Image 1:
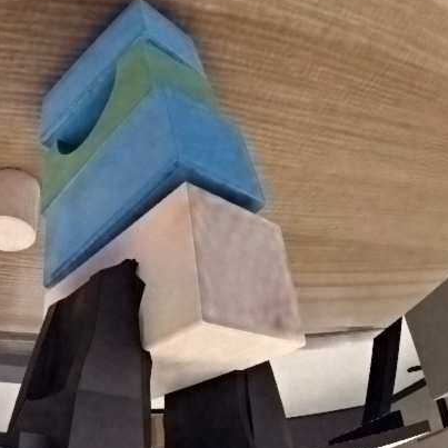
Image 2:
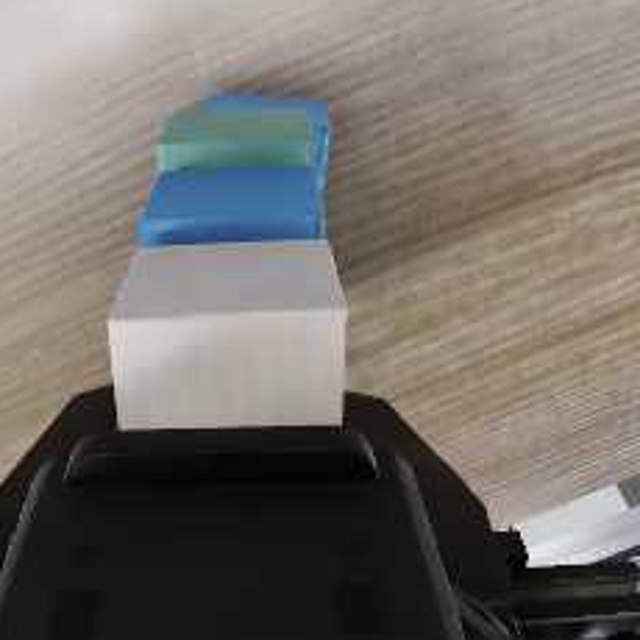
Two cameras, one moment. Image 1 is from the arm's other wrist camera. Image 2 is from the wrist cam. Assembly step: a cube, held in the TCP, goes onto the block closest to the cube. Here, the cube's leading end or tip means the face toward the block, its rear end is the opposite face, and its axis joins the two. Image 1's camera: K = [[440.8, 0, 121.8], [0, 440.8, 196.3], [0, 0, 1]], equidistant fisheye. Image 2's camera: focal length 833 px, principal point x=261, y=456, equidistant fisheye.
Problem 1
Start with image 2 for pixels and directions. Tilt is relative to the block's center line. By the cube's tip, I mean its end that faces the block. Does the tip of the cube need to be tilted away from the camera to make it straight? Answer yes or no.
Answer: no

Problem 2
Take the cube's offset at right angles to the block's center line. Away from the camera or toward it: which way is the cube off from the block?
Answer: away

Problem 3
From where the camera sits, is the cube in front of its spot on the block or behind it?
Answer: behind

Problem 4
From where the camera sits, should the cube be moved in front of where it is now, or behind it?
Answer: in front
